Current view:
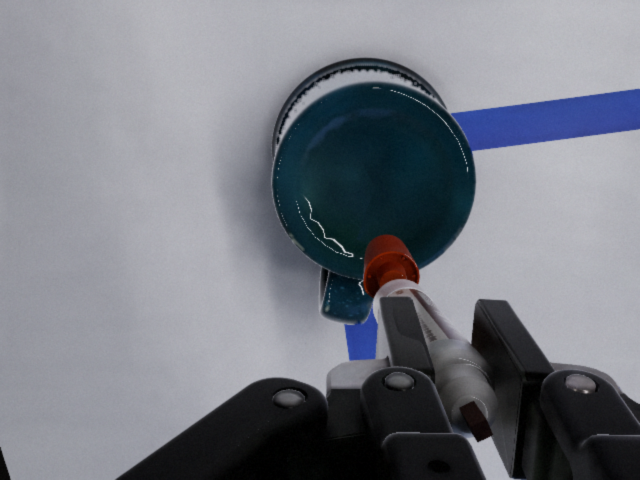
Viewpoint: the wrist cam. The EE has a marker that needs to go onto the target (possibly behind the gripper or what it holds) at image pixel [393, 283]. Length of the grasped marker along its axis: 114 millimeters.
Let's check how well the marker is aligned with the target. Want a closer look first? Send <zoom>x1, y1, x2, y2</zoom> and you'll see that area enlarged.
<zoom>350, 240, 460, 350</zoom>
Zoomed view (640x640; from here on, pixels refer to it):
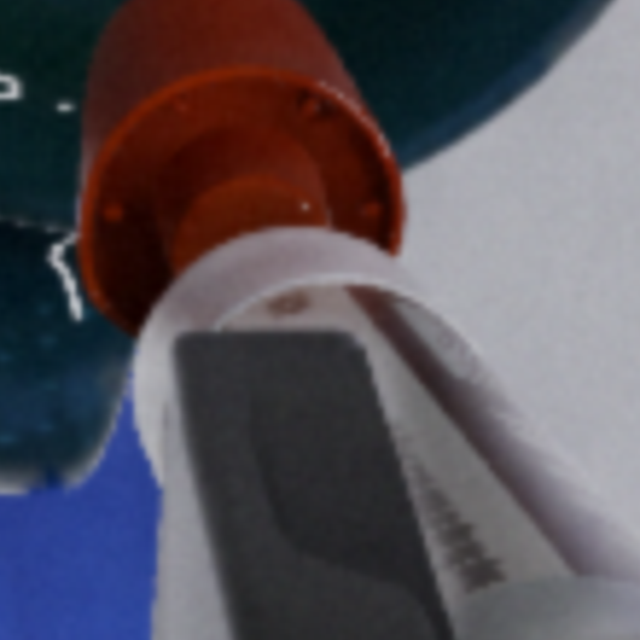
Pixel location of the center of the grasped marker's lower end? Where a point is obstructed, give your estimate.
(293, 385)
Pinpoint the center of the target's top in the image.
(252, 255)
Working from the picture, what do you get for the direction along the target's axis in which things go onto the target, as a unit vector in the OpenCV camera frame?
[0.00, -0.32, 0.95]
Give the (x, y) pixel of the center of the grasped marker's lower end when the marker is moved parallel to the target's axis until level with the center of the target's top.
(286, 358)
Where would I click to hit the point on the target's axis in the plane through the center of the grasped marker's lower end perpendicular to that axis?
(259, 282)
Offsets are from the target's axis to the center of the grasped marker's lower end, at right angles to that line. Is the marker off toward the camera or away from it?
away
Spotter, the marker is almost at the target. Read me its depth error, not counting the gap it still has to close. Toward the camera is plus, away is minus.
-6.4 mm
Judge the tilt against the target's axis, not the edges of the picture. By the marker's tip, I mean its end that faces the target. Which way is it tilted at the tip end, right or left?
left
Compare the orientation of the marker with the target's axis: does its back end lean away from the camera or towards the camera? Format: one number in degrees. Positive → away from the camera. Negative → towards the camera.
-12
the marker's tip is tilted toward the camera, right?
no
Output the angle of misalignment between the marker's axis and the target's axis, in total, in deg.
13
